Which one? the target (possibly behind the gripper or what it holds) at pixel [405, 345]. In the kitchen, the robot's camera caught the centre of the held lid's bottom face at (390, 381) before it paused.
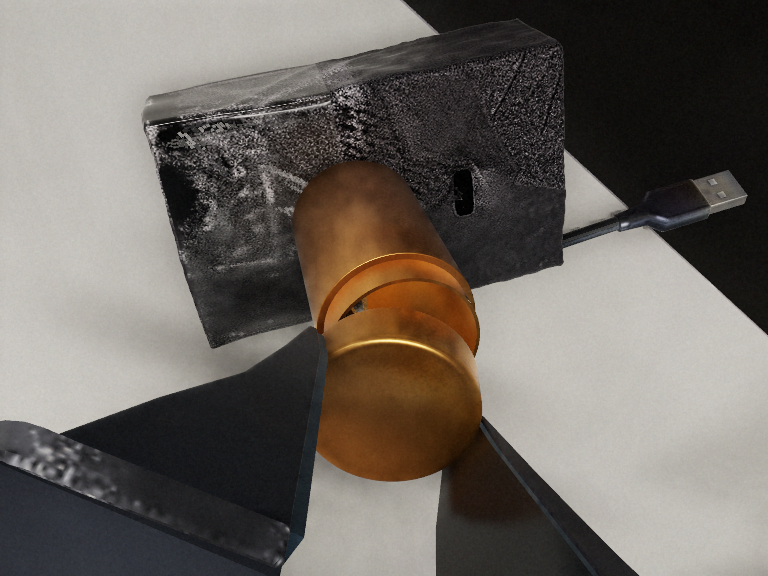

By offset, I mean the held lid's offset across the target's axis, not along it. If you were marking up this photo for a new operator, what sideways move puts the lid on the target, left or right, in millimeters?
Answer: Right, 5 mm

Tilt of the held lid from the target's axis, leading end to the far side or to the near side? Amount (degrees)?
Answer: far side, 4.9 degrees

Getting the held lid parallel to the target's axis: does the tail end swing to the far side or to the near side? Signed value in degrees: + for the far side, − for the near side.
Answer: 4.9

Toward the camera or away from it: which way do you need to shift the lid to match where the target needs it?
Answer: Toward

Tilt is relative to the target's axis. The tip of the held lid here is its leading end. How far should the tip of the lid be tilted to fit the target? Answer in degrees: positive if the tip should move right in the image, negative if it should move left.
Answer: -12.3°
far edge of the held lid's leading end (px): (413, 446)
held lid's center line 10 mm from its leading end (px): (389, 414)
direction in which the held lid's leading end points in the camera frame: [0.03, -0.49, 0.87]
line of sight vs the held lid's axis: 36.5 degrees
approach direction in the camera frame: [-0.20, -0.50, 0.85]
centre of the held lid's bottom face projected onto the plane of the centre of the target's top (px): (385, 364)
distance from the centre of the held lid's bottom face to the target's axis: 6 mm
